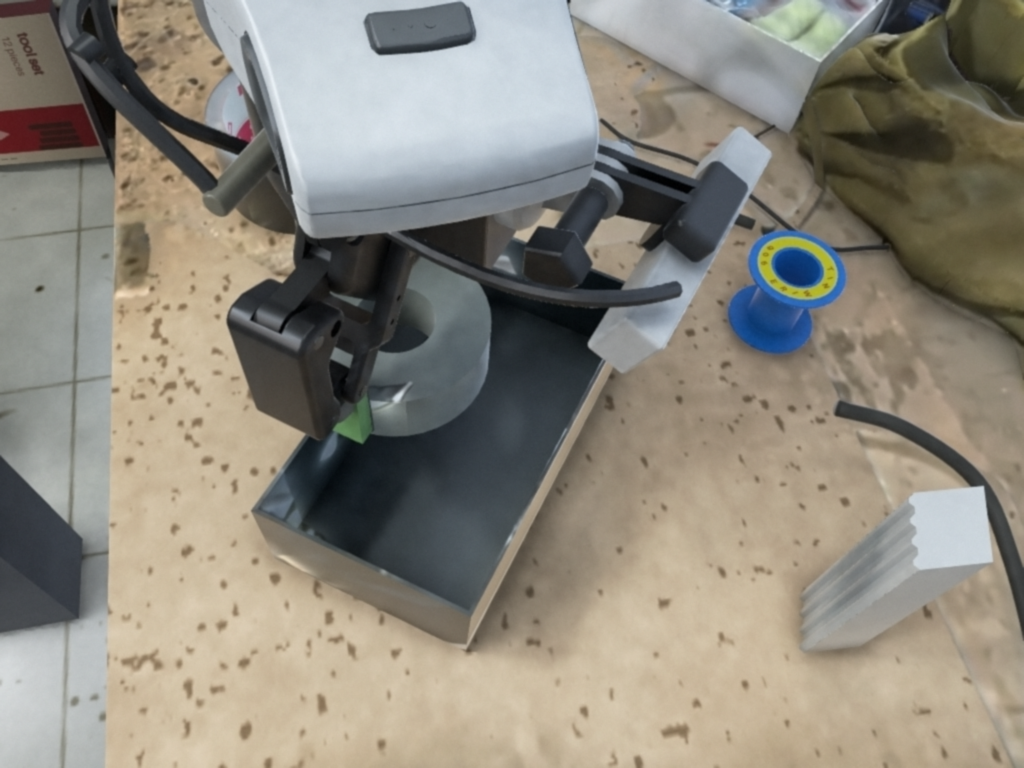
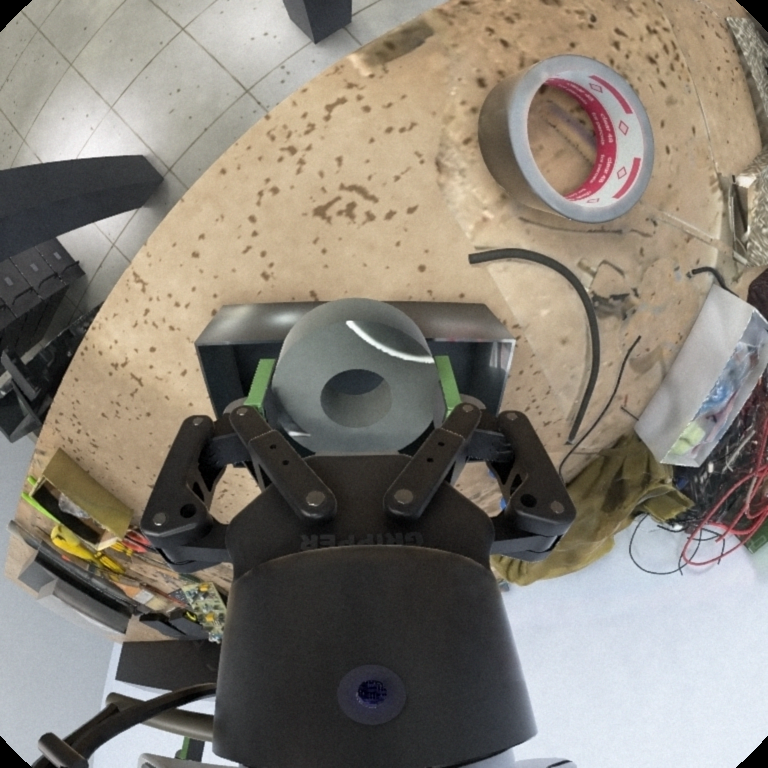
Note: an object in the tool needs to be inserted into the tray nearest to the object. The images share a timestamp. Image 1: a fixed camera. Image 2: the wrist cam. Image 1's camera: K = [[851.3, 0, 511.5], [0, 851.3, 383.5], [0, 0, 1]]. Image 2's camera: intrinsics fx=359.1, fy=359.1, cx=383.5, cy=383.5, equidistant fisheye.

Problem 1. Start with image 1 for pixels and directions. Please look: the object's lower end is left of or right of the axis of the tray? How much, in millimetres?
29.5 mm left
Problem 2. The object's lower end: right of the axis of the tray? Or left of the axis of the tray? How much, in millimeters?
29.5 mm left
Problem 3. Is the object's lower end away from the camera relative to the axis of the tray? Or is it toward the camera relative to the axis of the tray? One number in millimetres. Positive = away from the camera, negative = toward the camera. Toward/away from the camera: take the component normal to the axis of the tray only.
15.1
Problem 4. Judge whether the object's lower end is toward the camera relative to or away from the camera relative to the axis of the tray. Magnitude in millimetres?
15.1 mm away
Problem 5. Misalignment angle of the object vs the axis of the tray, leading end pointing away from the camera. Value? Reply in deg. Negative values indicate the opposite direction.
-0.3
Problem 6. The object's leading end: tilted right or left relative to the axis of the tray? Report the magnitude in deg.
0.2° left
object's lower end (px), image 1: (398, 356)
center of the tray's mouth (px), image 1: (466, 389)
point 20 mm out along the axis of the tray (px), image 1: (467, 365)
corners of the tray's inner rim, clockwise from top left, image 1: (464, 217), (639, 290), (468, 616), (257, 508)
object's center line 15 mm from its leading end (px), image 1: (396, 337)
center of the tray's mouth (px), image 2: (358, 411)
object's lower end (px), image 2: (355, 368)
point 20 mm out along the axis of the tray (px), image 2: (359, 434)
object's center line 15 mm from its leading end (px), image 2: (355, 384)
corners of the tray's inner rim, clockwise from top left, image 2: (198, 344), (515, 341), (483, 460), (232, 466)
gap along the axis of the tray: 5.2 mm
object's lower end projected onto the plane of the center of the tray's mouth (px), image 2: (354, 363)
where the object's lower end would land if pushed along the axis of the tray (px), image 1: (398, 362)
